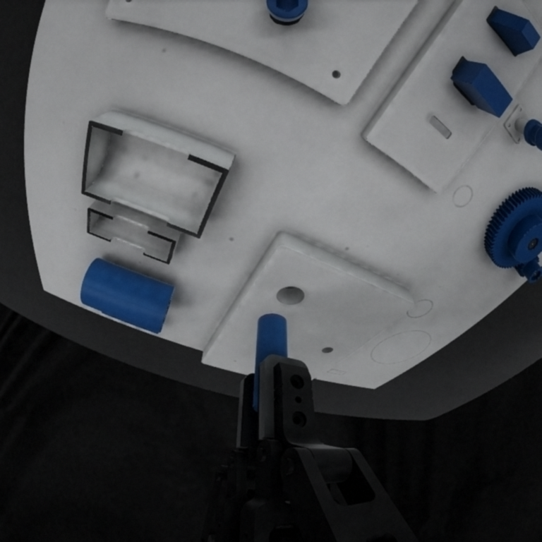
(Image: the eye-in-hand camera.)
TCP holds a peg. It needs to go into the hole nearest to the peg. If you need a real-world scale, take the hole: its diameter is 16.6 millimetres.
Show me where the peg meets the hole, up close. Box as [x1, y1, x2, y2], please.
[220, 250, 330, 360]
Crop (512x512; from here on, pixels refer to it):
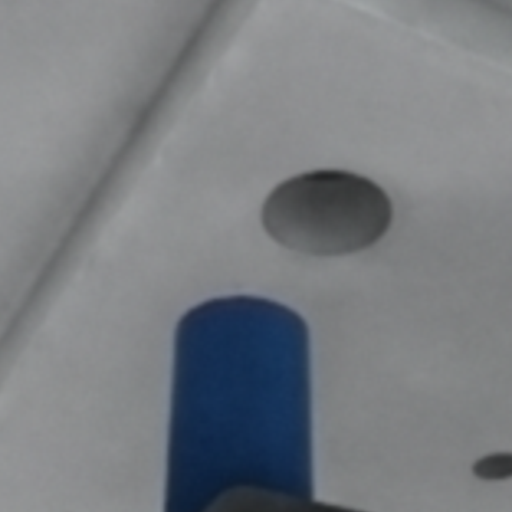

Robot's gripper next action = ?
Move the peg 10.4 mm right and 2.6 mm farther from the camera. Then push it straight in.
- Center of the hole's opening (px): [326, 216]
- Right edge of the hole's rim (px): [391, 215]
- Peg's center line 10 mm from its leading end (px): [240, 405]
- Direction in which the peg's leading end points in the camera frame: [0.02, -0.68, 0.73]
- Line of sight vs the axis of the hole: 49 degrees
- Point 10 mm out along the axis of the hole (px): [328, 276]
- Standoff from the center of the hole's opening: 20.7 mm
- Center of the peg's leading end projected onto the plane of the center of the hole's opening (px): [245, 203]
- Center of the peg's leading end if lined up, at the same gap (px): [330, 347]
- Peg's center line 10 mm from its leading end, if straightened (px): [240, 406]
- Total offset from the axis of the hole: 10.8 mm
